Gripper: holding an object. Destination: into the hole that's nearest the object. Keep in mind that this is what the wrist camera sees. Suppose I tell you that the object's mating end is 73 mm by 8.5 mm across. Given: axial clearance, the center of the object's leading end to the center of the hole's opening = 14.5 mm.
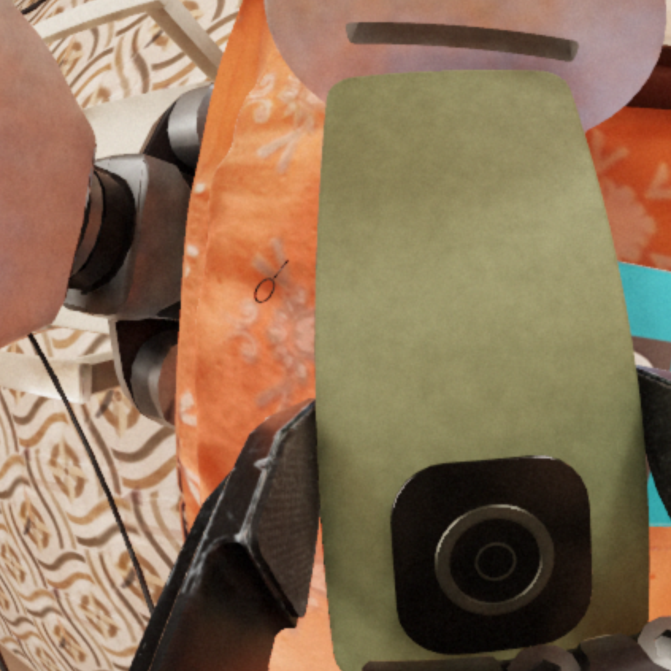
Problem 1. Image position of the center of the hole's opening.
(461, 36)
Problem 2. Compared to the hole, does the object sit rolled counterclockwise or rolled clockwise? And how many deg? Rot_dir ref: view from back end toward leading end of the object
Clockwise, 1°
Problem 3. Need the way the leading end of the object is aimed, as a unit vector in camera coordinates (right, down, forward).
[-0.06, -0.96, 0.28]
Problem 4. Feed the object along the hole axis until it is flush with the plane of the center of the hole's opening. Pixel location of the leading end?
(452, 48)
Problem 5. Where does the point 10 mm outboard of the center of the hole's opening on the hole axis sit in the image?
(458, 56)
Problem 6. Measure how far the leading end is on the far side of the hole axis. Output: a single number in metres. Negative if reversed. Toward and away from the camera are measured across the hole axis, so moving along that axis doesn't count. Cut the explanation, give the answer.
0.006
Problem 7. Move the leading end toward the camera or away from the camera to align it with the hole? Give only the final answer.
Toward
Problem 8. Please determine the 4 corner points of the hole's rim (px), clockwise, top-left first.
(344, 22), (580, 41), (573, 62), (348, 44)
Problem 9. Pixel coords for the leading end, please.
(448, 77)
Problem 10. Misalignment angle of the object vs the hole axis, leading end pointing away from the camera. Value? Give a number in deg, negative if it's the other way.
1
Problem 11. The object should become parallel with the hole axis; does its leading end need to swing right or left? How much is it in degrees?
Right, 10°
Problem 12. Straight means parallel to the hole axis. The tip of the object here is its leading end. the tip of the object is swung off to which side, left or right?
left
